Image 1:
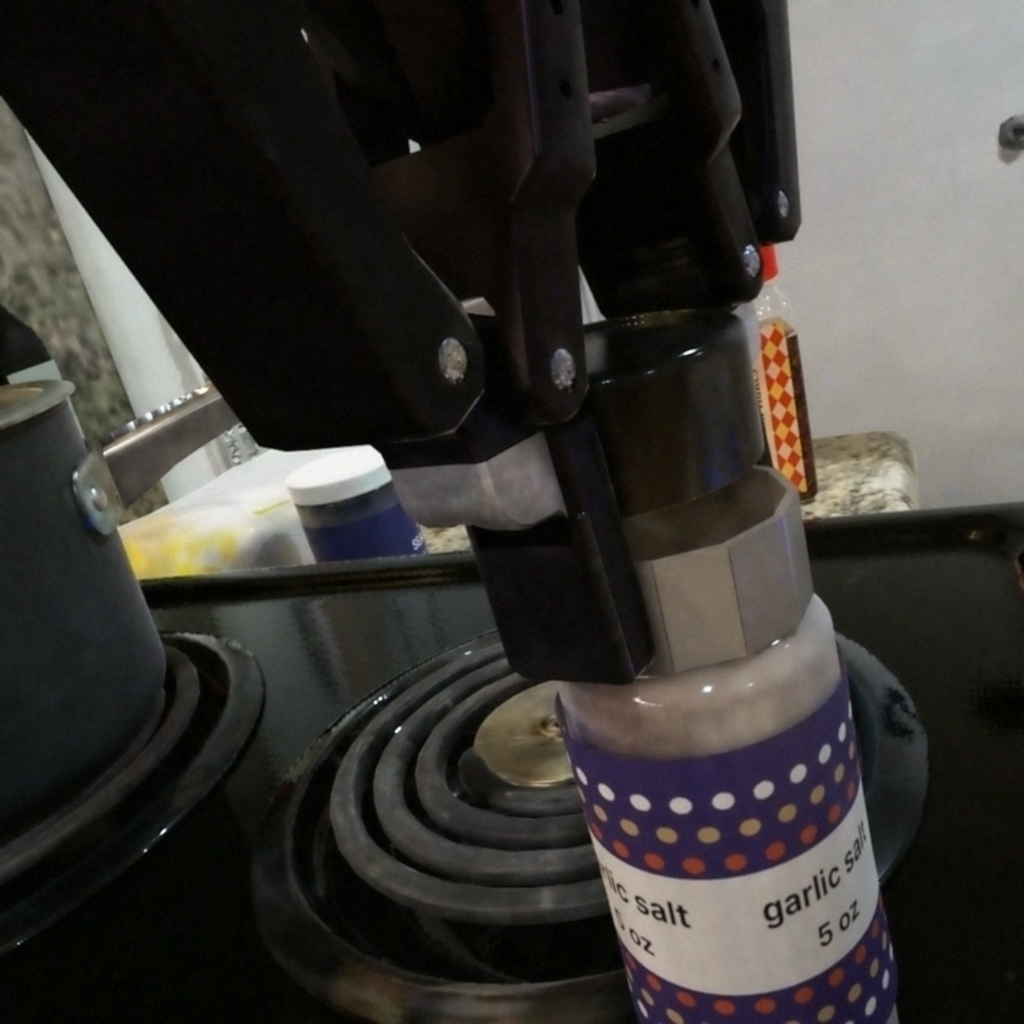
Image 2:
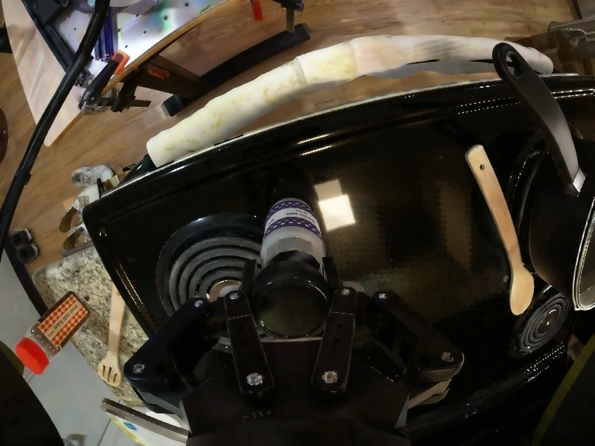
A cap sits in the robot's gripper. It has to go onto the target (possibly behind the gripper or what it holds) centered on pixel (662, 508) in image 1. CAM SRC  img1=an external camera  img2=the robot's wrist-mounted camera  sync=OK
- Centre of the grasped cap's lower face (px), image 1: (617, 475)
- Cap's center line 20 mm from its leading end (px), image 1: (591, 350)
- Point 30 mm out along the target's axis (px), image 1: (621, 312)
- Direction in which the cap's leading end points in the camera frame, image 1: [0.23, 0.91, 0.34]
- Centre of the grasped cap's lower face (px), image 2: (289, 292)
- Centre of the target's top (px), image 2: (293, 276)
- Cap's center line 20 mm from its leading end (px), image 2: (290, 311)
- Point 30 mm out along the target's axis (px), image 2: (294, 306)
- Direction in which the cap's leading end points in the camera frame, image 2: [-0.04, -0.31, 0.95]
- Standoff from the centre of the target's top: 0.0045 m
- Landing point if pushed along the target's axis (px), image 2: (289, 288)
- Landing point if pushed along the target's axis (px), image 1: (623, 501)
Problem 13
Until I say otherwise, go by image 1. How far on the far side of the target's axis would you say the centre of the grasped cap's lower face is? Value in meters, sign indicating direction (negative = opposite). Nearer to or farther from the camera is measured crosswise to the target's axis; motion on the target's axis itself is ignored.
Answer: 0.0064
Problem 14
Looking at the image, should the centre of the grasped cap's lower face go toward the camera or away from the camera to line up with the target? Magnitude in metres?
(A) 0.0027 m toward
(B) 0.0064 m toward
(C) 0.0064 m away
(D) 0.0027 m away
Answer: B
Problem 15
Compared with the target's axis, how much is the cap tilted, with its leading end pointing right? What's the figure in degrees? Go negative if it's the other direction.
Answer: -1
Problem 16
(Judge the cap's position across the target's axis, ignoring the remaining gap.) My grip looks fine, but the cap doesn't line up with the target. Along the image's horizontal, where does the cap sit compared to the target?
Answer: To the left of it.
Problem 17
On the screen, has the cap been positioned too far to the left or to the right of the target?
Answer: It has been positioned too far to the left.
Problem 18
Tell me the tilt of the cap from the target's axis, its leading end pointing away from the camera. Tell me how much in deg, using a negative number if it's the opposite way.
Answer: 1
